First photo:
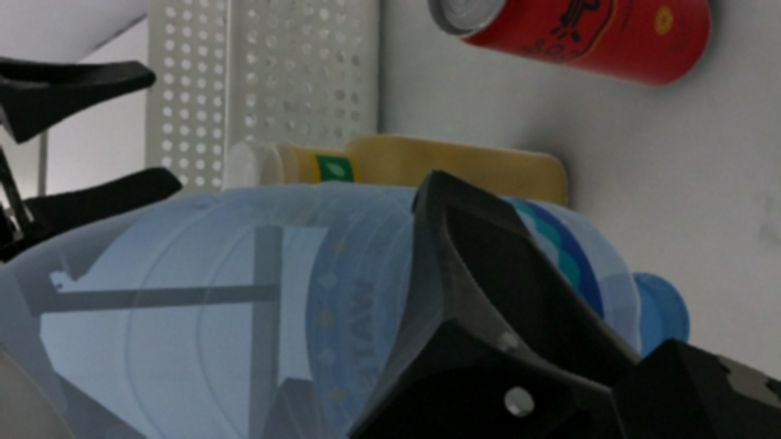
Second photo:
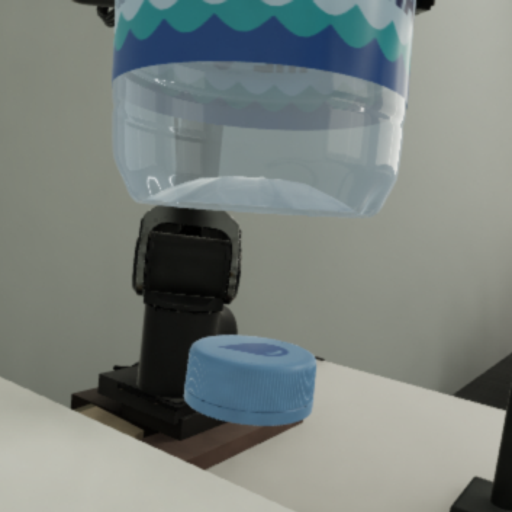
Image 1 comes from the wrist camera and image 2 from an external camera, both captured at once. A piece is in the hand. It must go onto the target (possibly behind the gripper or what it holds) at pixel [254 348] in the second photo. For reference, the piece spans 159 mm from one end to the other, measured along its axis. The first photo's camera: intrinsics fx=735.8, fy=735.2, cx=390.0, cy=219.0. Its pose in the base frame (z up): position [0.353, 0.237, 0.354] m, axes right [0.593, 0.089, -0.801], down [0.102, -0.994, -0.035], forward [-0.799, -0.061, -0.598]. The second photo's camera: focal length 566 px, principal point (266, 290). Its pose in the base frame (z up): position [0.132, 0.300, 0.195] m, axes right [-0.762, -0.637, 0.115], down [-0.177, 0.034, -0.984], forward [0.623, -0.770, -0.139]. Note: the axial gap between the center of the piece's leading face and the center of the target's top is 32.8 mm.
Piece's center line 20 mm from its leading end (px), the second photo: (259, 121)
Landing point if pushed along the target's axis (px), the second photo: (238, 348)
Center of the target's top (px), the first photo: (618, 324)
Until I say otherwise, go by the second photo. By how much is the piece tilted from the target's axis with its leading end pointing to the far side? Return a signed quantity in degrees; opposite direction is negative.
-2
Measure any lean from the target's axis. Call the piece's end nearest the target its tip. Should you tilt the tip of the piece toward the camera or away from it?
away
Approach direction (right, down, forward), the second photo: [-0.12, 0.98, 0.14]
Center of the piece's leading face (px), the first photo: (553, 317)
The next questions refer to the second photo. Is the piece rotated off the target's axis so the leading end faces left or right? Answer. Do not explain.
Right
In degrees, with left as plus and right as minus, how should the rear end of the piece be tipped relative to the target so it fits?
-3°
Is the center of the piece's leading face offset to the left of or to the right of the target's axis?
Left
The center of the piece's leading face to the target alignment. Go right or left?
Right
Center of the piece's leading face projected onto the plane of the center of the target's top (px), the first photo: (625, 312)
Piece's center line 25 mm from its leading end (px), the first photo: (492, 322)
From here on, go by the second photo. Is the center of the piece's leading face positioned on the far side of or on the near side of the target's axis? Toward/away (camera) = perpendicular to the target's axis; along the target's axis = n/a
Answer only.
Near side
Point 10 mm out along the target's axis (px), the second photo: (259, 308)
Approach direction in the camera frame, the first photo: [0.80, 0.03, 0.60]
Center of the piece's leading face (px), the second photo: (253, 210)
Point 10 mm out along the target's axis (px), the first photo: (598, 325)
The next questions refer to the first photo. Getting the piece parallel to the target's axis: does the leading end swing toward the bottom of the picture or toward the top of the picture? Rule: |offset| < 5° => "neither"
neither
